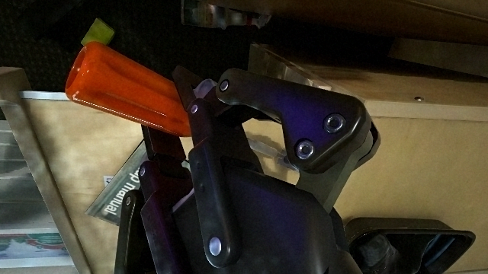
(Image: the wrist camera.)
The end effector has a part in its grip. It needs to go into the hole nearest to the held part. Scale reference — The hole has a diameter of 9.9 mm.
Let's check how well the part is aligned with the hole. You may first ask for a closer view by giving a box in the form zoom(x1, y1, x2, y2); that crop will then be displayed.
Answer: zoom(250, 100, 350, 200)
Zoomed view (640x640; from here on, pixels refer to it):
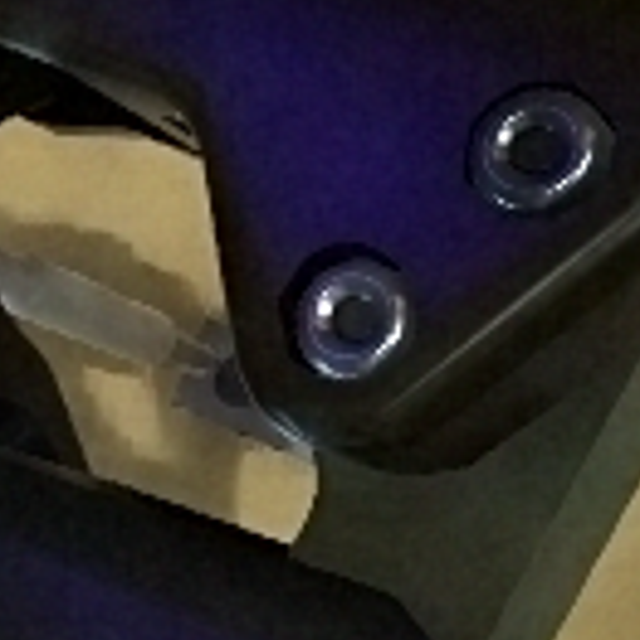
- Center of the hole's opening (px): (239, 381)
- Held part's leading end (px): (216, 367)
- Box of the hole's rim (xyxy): [213, 354, 265, 407]
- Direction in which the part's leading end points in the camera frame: [0.61, 0.28, 0.74]
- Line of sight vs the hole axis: 21°
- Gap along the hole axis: 17.6 mm
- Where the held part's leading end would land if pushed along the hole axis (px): (251, 382)
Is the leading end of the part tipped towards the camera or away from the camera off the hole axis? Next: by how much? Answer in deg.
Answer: Towards, 8°
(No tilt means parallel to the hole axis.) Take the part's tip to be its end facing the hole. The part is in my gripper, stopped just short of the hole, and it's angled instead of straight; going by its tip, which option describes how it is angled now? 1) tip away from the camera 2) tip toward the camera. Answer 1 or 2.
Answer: 2
